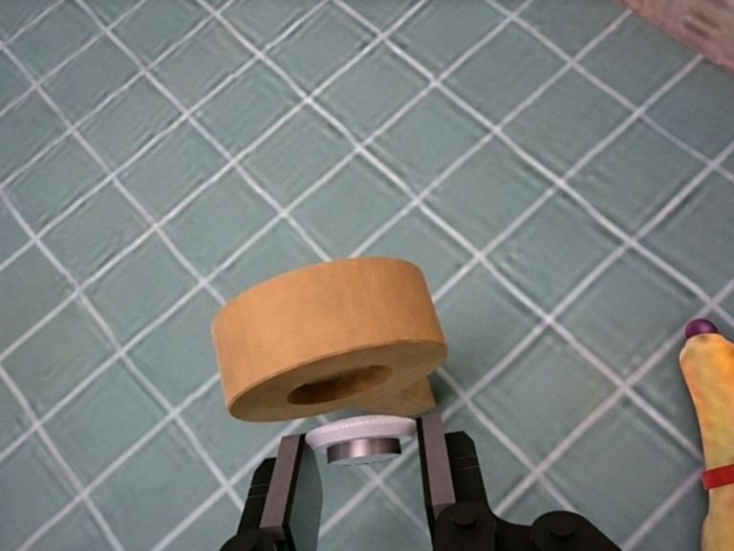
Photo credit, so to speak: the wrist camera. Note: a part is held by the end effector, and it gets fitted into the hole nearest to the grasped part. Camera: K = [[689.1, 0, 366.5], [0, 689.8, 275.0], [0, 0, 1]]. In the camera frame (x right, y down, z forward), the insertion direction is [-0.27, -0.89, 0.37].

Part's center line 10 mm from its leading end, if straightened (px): x=370, y=456
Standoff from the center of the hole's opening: 12.5 mm

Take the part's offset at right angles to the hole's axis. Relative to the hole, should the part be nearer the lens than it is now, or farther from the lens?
Farther

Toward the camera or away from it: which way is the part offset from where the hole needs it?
Toward

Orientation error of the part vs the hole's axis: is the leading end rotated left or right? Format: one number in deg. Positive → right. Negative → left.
+8.7
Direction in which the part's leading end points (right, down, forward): [-0.12, -0.92, 0.36]
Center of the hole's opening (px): x=340, y=385

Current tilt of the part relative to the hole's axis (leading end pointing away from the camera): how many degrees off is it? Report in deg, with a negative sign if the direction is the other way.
-1.0
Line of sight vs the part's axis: 80.2 deg
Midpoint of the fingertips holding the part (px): x=367, y=468
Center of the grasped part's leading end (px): x=360, y=418
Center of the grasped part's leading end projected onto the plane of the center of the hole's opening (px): x=348, y=373
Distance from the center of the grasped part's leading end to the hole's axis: 11.2 mm
